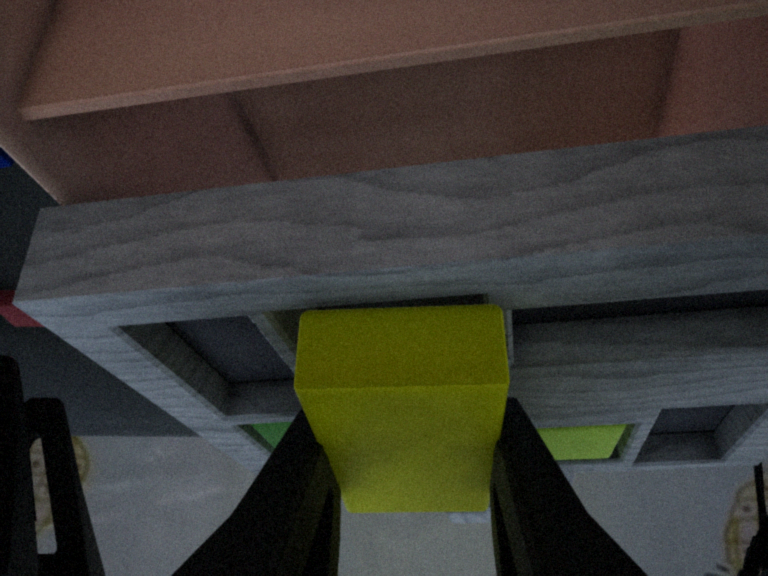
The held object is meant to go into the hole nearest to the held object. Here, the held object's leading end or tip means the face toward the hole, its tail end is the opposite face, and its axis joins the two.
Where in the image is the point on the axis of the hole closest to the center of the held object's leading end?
(405, 398)

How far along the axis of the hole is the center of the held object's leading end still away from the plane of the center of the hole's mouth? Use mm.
3.3 mm

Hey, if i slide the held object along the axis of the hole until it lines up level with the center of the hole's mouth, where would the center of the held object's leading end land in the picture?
(409, 374)

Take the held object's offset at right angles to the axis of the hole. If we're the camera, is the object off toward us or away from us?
toward us

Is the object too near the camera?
Yes

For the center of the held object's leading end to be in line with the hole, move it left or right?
Left

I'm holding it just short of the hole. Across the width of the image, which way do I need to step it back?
To the left.

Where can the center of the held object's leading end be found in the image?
(409, 392)

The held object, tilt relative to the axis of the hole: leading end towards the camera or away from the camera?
Away

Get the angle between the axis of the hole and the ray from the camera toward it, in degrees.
69°

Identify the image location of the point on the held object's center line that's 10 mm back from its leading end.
(410, 446)

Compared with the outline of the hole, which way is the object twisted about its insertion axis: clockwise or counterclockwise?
It's twisted clockwise.

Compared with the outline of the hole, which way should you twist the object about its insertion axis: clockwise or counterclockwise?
Twist it counterclockwise.

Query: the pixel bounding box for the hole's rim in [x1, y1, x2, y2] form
[264, 294, 500, 434]
